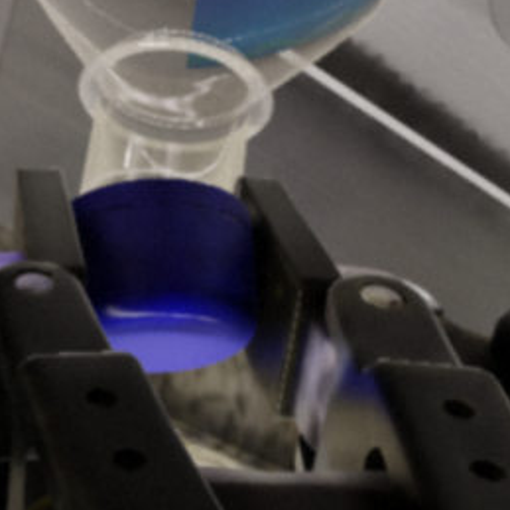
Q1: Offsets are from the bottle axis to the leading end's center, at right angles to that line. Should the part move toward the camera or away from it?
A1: away

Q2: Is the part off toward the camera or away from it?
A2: toward

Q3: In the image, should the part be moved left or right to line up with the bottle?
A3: Right

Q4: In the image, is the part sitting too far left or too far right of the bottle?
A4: Left

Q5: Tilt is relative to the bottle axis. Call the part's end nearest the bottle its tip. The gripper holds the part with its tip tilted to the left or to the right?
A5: The tip is tilted to the left.
